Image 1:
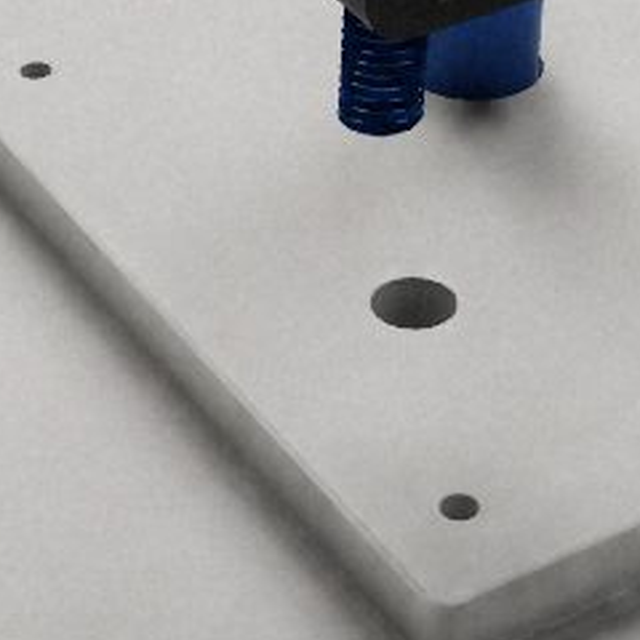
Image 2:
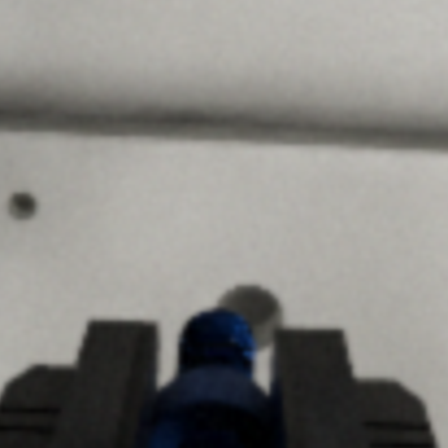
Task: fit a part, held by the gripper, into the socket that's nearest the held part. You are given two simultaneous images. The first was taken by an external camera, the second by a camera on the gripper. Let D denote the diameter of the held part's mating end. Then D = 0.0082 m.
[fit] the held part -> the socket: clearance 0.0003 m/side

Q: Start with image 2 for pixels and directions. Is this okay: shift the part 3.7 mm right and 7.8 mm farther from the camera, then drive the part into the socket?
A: Yes. It's already straight, so go ahead.
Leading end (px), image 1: (380,116)
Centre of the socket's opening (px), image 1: (413,302)
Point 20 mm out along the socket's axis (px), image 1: (421,139)
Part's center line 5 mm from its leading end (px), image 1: (383,72)
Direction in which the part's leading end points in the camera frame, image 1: [-0.10, 0.88, 0.47]
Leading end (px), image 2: (216,342)
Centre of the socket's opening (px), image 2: (247,319)
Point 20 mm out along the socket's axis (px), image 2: (249,382)
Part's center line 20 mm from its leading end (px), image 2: (212,423)
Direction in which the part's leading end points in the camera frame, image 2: [0.04, -0.29, 0.96]
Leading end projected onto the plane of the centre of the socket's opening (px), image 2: (218,261)
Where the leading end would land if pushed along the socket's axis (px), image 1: (371,345)
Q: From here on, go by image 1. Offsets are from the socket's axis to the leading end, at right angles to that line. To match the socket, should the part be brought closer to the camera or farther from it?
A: Farther
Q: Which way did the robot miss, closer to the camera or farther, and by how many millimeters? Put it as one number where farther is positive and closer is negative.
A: -7.6 mm
